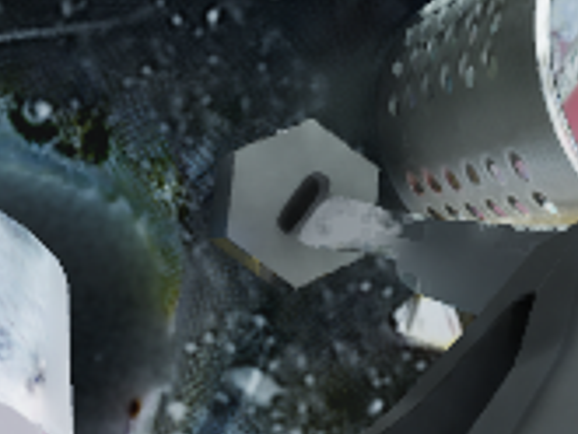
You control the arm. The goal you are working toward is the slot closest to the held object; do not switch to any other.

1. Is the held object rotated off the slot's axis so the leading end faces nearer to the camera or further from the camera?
Further
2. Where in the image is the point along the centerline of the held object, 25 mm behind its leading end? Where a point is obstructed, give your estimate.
(329, 222)
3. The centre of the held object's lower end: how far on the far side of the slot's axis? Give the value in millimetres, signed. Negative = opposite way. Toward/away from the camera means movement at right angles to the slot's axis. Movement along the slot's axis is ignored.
1.2
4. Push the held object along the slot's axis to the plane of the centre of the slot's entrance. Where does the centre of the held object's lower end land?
(310, 218)
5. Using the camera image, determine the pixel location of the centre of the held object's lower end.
(313, 218)
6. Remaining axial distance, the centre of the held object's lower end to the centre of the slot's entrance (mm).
Can't tell exactly at this size: about 0 to 33 mm. A closer look would help.
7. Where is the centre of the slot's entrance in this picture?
(304, 202)
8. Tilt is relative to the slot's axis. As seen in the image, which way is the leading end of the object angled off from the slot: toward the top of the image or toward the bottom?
top
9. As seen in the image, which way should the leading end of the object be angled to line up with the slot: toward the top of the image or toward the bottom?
bottom
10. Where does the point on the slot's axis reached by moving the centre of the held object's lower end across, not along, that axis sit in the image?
(307, 202)
